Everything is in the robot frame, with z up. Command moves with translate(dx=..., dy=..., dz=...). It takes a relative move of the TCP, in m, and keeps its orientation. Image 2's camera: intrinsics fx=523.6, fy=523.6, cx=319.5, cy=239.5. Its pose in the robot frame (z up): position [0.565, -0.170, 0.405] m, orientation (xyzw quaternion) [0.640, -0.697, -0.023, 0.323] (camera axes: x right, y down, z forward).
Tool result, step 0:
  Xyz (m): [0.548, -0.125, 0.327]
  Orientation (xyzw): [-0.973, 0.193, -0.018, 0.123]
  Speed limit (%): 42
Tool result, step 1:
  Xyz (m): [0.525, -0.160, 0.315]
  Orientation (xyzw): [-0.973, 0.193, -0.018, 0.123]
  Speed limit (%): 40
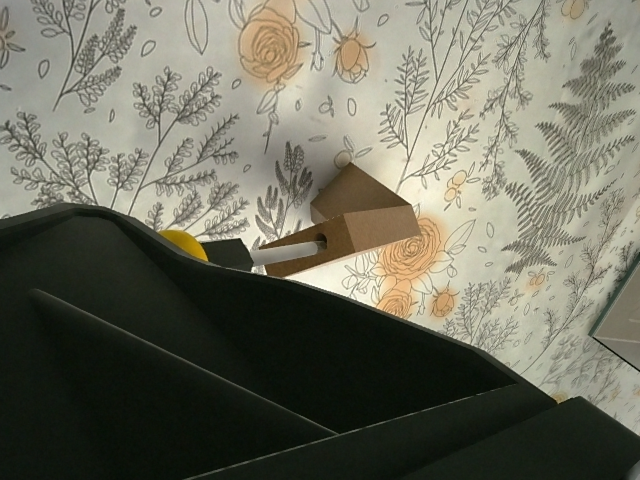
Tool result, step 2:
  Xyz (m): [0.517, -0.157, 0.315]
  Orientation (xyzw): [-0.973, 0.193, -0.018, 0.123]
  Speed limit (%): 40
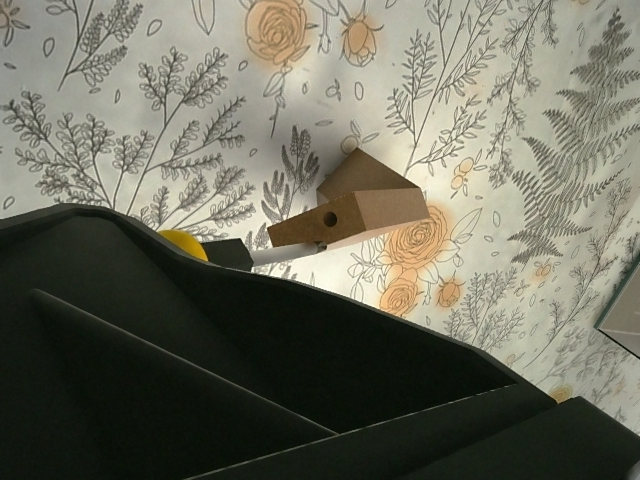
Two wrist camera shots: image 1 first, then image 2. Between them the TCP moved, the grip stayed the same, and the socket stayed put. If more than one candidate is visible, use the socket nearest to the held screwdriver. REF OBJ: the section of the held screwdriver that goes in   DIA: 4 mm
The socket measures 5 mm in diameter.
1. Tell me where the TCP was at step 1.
[0.525, -0.160, 0.315]
